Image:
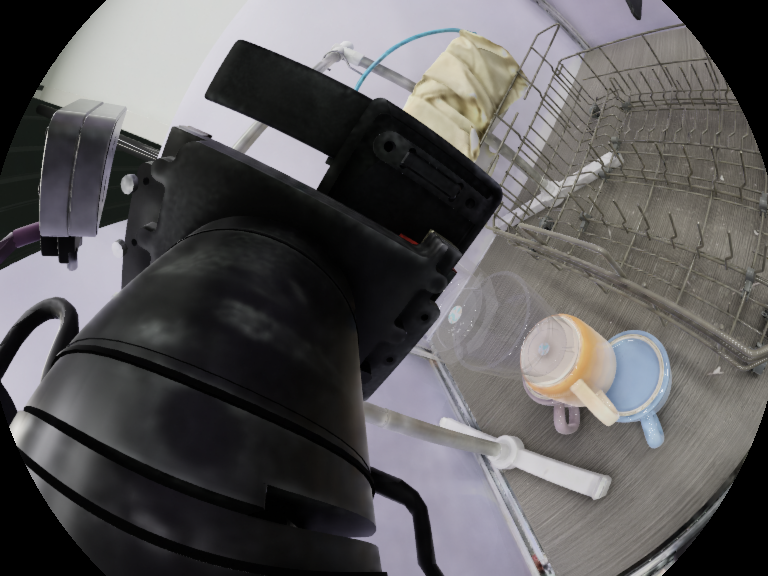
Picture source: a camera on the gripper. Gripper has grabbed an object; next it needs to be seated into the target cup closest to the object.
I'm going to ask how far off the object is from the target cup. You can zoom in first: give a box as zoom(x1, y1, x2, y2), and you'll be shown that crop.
zoom(410, 250, 610, 450)
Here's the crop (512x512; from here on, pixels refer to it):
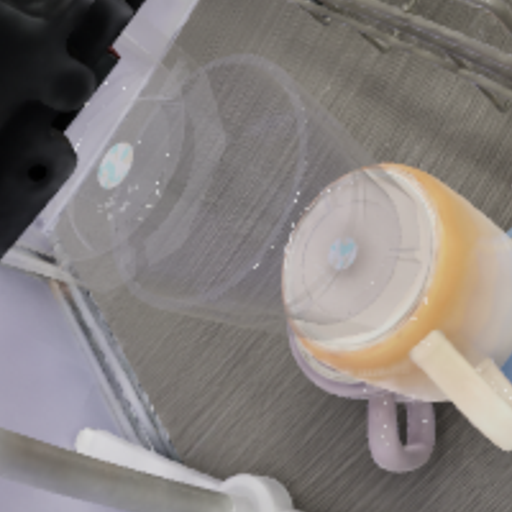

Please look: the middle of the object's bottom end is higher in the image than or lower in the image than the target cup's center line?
Lower

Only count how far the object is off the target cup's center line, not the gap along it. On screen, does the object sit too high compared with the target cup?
No

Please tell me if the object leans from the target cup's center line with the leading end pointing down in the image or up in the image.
Down

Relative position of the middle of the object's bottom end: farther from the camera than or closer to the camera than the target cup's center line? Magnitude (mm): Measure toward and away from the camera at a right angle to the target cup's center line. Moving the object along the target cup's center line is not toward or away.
12.6 mm closer
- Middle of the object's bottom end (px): [130, 173]
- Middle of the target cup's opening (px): [199, 177]
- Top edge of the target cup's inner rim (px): [251, 64]
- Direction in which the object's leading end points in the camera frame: [0.83, 0.45, 0.32]
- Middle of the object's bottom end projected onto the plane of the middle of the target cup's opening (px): [211, 213]
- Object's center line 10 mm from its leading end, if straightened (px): [102, 160]
